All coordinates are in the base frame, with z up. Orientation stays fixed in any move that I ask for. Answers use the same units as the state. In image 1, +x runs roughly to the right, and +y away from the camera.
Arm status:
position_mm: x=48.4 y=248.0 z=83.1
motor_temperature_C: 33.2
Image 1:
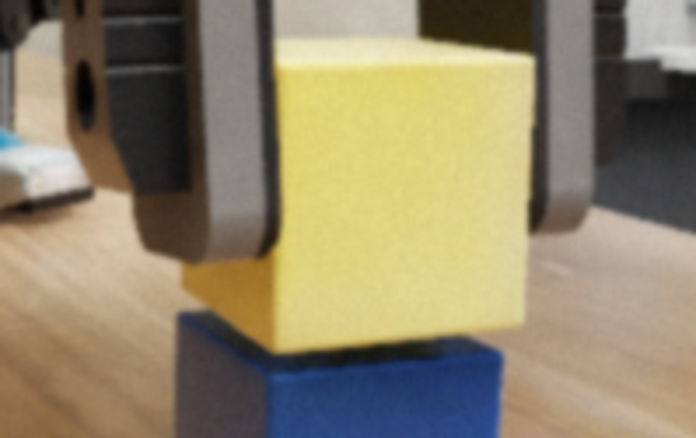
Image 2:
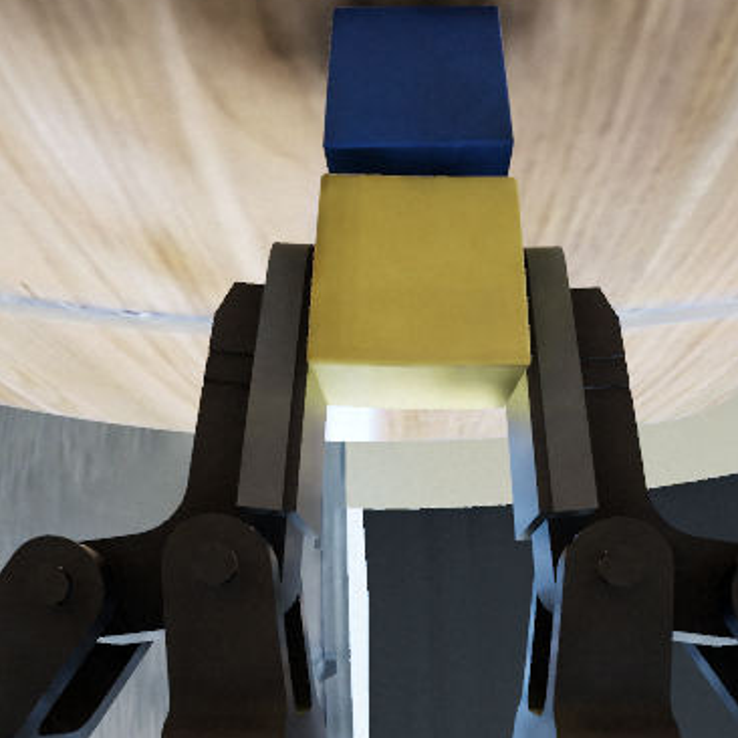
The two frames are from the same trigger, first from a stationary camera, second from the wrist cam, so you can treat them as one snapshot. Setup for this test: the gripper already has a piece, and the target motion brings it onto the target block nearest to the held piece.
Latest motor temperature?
33.2 C

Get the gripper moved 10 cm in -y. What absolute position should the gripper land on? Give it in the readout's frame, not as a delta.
x=48.4 y=148.0 z=83.1
